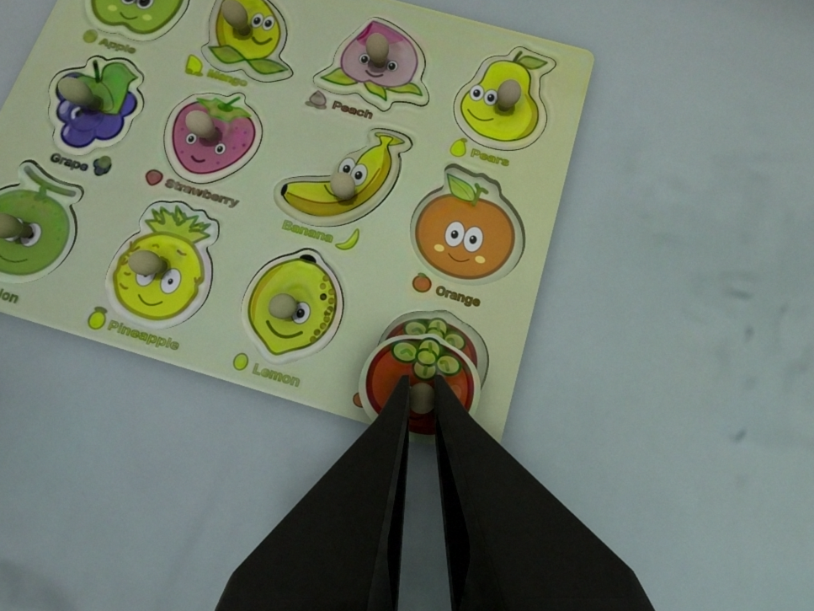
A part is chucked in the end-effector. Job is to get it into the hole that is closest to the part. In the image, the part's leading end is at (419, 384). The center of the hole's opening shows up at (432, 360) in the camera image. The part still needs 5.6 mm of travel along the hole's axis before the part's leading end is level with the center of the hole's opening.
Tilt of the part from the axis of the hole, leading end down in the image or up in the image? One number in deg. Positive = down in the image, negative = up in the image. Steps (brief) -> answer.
Leading end at (419, 384)
10 mm back along its center line: (419, 389)
If it were straight, that would be at (419, 390)
The difference has a component of 0.2 px up in the image
At about 2.47 px/mm, that's 0.2 / 2.47 = 0.1 mm
Its tail end leans asin(0.1 / 10) = 1° that way, so its leading end points down in the image
Final answer: 1
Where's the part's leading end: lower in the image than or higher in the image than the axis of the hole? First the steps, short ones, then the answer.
Leading end at (419, 384), hole at (432, 360)
Gap along the axis ≈ 5.6 mm
Pushed straight in, it lands at (419, 382)
Its miss has a component of 21.7 px down in the image
Scale that way ≈ 2.13 px/mm
Offset = 21.7 / 2.13 = 10.2 mm
Final answer: lower
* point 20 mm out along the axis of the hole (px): (435, 366)
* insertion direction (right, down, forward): [-0.01, 0.11, 0.99]
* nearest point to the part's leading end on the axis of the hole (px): (432, 362)
